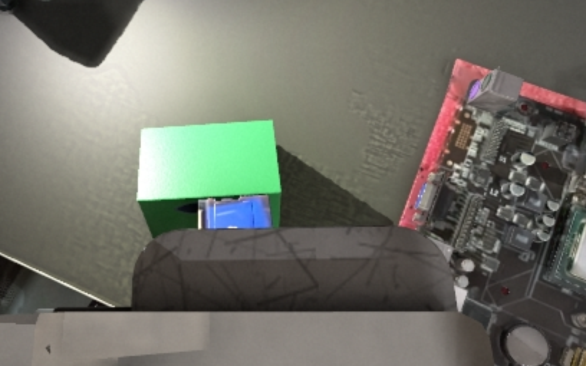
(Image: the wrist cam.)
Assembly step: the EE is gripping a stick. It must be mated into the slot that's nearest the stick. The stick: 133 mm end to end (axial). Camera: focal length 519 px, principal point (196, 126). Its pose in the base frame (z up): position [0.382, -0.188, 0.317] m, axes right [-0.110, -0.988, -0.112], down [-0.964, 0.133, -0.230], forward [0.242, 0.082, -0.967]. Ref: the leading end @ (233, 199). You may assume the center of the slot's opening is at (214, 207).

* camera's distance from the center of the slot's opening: 26.1 cm
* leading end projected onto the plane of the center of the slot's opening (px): (232, 193)
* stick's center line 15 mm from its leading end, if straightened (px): (235, 228)
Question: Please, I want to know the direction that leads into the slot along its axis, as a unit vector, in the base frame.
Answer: [0.92, -0.05, -0.39]
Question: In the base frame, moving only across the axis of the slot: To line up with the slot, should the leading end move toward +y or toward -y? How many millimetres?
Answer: +y, 10.4 mm
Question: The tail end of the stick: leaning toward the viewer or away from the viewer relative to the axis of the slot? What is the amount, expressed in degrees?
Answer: toward, 14°
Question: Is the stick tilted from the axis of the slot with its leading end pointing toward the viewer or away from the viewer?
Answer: away
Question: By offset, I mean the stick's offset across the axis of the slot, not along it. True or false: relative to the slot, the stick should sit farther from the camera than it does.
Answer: True
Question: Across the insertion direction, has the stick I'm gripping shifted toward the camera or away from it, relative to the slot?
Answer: It has shifted toward the camera.
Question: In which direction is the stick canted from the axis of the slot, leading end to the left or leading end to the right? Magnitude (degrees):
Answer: 0°
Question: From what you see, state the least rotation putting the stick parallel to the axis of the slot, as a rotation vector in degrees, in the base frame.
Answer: [-1, -14, 0]
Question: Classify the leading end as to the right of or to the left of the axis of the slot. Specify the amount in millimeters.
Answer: right, 9.4 mm
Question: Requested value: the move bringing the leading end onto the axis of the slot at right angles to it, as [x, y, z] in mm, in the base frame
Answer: [-4.3, 10.4, -11.4]
